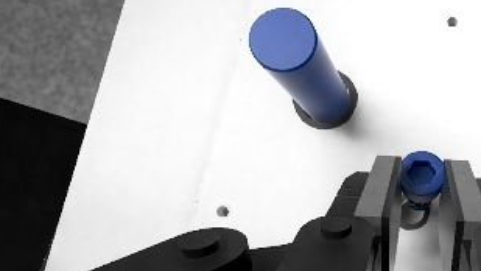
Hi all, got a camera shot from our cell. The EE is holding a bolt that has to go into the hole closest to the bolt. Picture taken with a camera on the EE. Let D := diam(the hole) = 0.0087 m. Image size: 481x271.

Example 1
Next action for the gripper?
Swing the bolt's back end 10.3 degrees down in the image, pivoting on its leading end. Shift the bolt 2.8 mm left and 3.9 mm down in the image. Then push it straight in.
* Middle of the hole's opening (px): (411, 211)
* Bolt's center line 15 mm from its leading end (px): (420, 187)
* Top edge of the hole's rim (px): (411, 198)
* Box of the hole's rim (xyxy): [398, 198, 424, 224]
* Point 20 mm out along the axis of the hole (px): (410, 208)
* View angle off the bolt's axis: 14.6 degrees

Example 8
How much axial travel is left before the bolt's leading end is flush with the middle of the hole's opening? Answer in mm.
Can't tell exactly from nearly end-on: roughly 0 to 12 mm. A side view would help.
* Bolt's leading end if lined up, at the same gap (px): (411, 211)
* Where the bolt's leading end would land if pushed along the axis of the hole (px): (419, 200)
